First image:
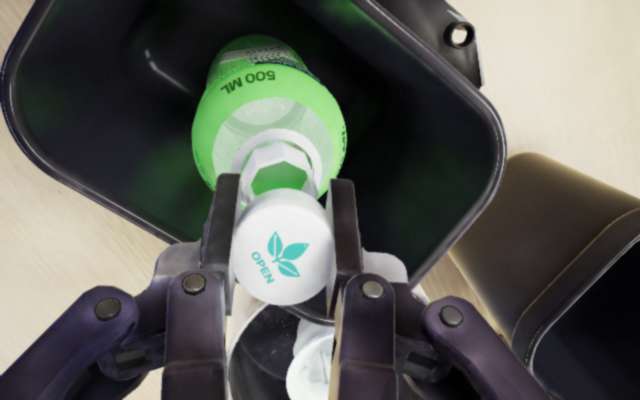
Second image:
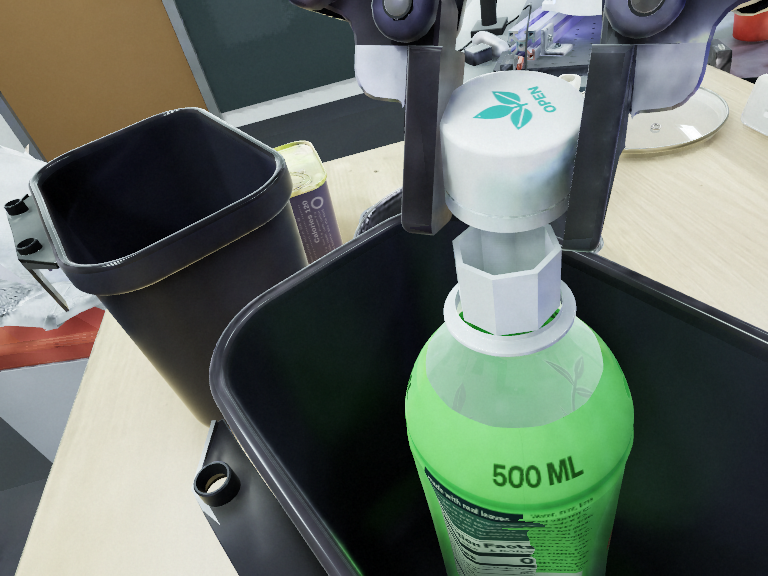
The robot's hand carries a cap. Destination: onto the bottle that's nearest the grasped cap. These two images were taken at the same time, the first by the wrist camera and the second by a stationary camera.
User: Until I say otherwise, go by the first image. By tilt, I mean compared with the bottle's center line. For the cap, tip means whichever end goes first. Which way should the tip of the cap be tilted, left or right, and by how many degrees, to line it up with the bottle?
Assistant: Left, 3 degrees
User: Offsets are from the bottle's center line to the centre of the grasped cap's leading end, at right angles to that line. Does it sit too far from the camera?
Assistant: Yes.
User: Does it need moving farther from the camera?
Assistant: No.
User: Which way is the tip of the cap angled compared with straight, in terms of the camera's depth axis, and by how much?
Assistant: Away from the camera, 10°
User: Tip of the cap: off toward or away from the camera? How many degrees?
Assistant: Away, 10°
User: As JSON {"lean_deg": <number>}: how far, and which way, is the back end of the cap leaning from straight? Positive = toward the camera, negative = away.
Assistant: {"lean_deg": 10}
